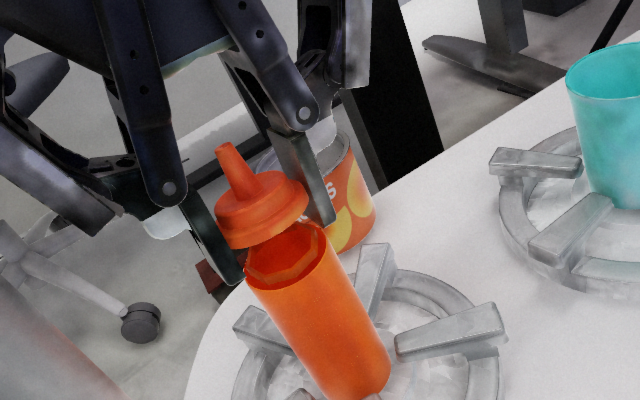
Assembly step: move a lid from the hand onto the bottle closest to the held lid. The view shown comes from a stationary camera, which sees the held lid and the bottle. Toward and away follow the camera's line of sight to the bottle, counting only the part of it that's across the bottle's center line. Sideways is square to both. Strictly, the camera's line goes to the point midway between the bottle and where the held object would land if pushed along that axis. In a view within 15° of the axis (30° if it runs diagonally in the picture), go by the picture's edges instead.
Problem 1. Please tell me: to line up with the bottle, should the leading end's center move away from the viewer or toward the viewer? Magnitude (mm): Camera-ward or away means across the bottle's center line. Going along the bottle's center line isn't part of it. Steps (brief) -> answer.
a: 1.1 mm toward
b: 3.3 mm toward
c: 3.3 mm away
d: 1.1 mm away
Leading end at (264, 219), bottle at (280, 248)
Gap along the axis ≈ 17.1 mm
Pushed straight on, it lands at (283, 252)
Its miss has a component of 5.3 px toward the viewer
Scale that way ≈ 1.6 px/mm
Offset = 5.3 / 1.6 = 3.3 mm
Answer: c
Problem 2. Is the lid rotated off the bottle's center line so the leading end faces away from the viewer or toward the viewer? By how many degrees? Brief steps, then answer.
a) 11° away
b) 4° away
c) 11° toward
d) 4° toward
If it were straight, the lid would be seen about 57° from end-on
It's seen about 68° from end-on
Its back end leans 68 - 57 = 11° away from the viewer, so its leading end points toward the viewer
Answer: c
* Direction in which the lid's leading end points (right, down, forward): [0.40, 0.83, 0.39]
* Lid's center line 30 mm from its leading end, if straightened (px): (225, 151)
